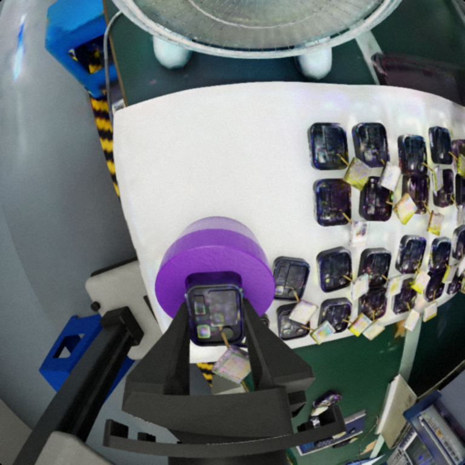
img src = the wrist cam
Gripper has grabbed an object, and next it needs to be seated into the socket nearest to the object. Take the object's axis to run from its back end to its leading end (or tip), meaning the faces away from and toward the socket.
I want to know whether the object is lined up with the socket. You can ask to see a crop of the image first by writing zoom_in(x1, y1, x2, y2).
zoom_in(160, 250, 260, 350)
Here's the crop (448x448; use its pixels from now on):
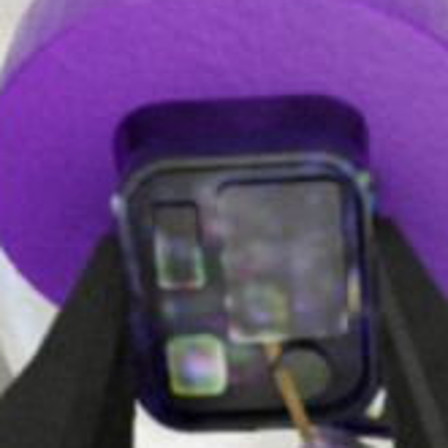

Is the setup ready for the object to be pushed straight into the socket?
No. Tilt the object's back end 25.8 degrees further from the camera, pivoting on its leading end. Then slide it straight in.
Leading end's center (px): (250, 269)
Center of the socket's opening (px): (247, 210)
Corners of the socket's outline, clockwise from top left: (102, 103), (369, 89), (370, 295), (148, 306)
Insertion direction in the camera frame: [-0.06, -0.49, 0.87]
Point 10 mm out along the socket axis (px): (248, 253)
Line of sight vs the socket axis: 45.8 degrees
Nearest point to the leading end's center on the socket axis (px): (248, 268)
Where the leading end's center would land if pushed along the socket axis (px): (250, 211)
